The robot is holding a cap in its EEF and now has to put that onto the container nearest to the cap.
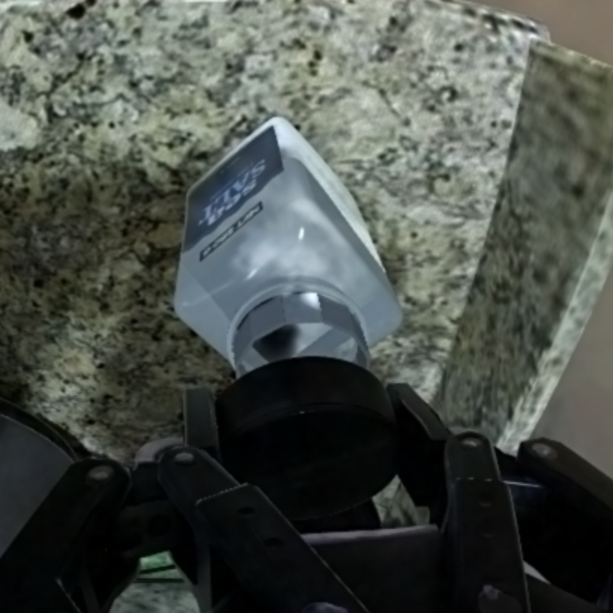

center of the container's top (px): (303,375)
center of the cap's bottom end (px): (300,420)
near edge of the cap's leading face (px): (290,356)
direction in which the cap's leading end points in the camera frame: [-0.04, -0.78, 0.62]
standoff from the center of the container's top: 34.1 mm
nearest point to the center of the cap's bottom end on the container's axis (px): (314,446)
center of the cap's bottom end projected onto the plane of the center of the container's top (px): (290,349)

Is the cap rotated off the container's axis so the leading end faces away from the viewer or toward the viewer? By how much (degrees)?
toward, 6°

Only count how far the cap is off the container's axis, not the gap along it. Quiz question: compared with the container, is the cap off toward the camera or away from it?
Toward it

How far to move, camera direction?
12.8 mm away from the camera.

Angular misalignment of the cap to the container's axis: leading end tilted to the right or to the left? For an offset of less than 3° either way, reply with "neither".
neither

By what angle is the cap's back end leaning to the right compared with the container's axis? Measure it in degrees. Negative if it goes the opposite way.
+2

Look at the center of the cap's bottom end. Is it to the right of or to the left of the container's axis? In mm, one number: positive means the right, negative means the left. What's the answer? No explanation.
-3.1

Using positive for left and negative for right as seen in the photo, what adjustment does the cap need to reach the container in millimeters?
-3.1 mm
